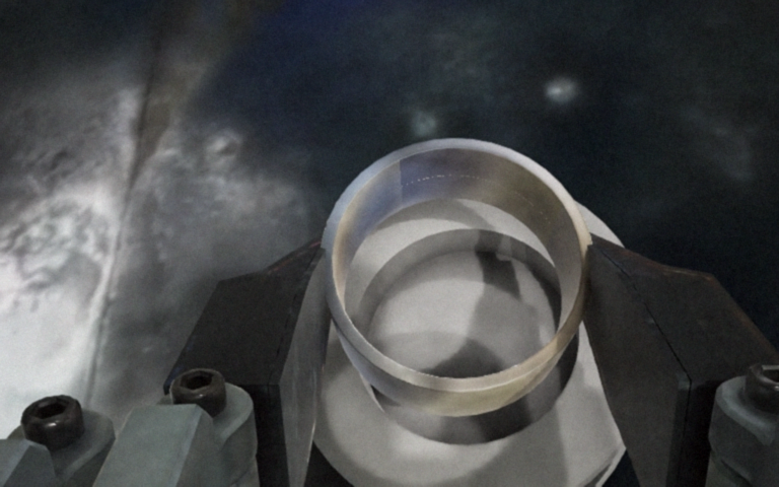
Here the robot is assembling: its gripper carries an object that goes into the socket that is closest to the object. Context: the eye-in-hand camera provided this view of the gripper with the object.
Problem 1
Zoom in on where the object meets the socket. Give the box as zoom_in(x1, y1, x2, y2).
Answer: zoom_in(240, 107, 620, 487)
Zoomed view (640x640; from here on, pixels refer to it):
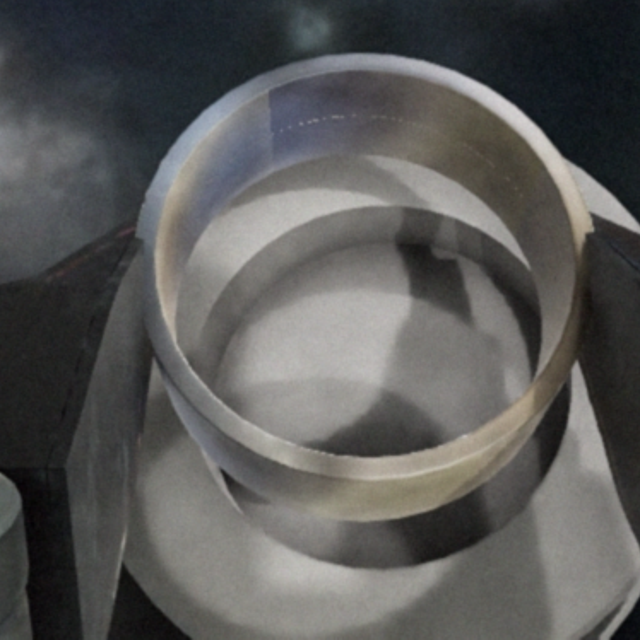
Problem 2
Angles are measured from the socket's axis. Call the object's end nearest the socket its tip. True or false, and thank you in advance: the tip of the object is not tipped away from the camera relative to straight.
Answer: False
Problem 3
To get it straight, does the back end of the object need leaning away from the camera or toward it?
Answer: Away from the camera
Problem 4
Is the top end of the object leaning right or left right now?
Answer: Right
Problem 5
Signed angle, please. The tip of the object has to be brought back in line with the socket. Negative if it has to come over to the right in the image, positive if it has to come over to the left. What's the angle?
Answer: -8°
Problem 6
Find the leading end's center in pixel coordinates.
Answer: (357, 318)
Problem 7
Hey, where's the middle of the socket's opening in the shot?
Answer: (376, 376)
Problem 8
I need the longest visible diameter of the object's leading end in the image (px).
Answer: 406 px
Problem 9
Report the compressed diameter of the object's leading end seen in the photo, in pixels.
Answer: 380 px
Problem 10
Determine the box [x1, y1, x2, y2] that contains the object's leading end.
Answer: [155, 138, 561, 522]
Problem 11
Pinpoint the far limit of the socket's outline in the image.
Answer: (322, 215)
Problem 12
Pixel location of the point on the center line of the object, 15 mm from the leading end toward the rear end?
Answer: (361, 268)
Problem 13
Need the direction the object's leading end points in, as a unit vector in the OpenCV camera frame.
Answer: [0.04, 0.39, 0.92]
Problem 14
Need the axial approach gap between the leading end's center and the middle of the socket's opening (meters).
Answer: 0.0183 m
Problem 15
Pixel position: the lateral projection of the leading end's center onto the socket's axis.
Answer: (358, 322)
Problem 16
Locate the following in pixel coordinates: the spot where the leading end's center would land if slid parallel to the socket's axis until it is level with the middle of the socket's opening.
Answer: (375, 372)
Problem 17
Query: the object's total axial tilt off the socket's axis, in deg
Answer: 9 degrees
